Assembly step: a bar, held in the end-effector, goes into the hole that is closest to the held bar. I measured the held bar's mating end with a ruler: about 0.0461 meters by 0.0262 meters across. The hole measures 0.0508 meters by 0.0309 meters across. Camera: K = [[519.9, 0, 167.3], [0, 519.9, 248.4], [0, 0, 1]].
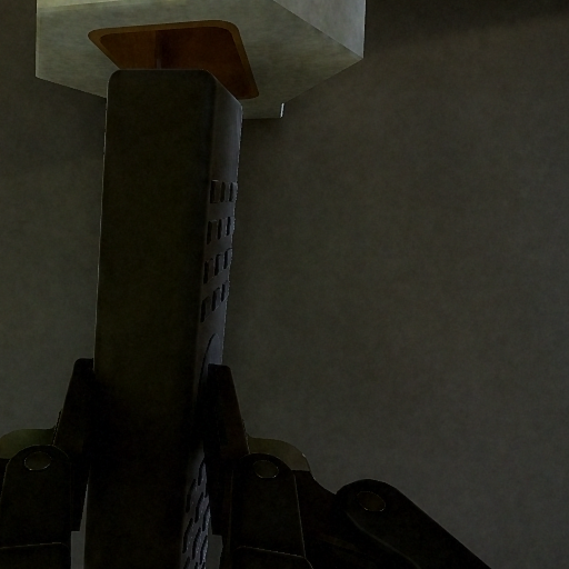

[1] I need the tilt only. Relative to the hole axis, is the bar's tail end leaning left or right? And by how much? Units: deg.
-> 2 deg left
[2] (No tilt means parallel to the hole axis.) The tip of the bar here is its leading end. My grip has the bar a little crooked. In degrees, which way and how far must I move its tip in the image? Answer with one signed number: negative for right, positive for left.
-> 2°
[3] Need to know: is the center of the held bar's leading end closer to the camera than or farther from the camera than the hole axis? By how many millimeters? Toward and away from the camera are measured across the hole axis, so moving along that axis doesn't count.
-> 0.3 mm closer
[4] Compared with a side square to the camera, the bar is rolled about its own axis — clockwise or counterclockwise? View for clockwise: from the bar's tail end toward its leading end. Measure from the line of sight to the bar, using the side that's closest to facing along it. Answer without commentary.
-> counterclockwise
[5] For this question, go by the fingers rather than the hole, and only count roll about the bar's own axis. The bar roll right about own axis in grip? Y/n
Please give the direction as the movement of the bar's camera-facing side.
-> no
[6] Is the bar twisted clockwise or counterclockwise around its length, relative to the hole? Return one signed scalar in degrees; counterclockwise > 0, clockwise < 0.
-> +1
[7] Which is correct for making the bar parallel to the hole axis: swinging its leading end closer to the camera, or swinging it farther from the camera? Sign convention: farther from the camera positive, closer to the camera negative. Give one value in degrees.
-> +7
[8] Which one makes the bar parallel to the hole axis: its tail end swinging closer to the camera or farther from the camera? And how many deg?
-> 7 deg closer
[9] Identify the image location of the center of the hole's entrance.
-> [185, 70]
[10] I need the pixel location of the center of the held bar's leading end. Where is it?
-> [183, 84]
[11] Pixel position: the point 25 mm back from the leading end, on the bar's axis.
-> [177, 179]
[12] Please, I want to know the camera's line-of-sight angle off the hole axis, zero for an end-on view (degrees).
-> 71
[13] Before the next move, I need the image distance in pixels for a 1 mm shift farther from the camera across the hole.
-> 1.3
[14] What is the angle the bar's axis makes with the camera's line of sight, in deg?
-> 80
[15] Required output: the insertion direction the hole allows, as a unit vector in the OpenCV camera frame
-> [0.04, -1.00, 0.00]
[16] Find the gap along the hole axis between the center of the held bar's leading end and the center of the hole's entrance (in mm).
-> 4.1
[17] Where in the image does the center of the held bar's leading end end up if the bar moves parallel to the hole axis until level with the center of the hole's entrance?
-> [184, 69]
